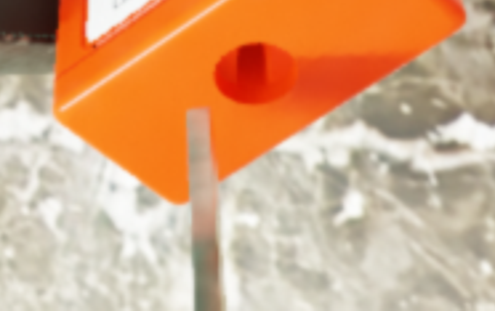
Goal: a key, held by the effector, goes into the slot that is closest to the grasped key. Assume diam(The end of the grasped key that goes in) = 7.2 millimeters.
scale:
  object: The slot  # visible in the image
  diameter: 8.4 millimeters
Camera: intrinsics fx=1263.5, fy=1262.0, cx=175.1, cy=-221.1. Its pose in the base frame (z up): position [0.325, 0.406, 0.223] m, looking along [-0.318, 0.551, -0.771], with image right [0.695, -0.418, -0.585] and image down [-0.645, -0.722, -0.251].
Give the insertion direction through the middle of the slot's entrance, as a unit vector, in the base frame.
[0.04, 0.86, -0.51]
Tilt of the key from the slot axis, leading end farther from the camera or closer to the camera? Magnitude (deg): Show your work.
If it were straight, the key would be seen about 46° from end-on
It's seen about 43° from end-on
Its rear end leans 46 - 43 = 3° closer to the camera, so its leading end points farther from the camera
Answer: Farther, 3°
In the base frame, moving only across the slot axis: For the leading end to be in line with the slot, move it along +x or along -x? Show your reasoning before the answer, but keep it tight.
Move right ≈ 5.7 mm, along [0.75, -0.36, -0.55]
Move farther from the camera ≈ 0.4 mm, along [-0.65, -0.36, -0.66]
x: 5.7 × 0.75 + 0.4 × -0.65 = 4.0 mm
Answer: +x
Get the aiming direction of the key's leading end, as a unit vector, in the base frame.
[0.00, 0.83, -0.56]
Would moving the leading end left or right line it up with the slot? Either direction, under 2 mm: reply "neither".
Right
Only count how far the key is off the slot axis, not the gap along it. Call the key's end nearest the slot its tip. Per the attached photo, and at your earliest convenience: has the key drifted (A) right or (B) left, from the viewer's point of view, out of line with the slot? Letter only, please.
B
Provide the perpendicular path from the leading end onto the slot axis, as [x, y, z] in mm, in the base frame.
[4.1, -2.2, -3.4]
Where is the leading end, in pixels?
[200, 117]
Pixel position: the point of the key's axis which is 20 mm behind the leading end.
[209, 289]
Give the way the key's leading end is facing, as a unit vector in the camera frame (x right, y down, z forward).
[-0.02, -0.46, 0.89]
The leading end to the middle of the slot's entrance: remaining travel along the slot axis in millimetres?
5.4 mm
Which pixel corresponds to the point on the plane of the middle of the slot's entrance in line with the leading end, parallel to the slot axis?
[198, 76]
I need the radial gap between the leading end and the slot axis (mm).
5.7 mm
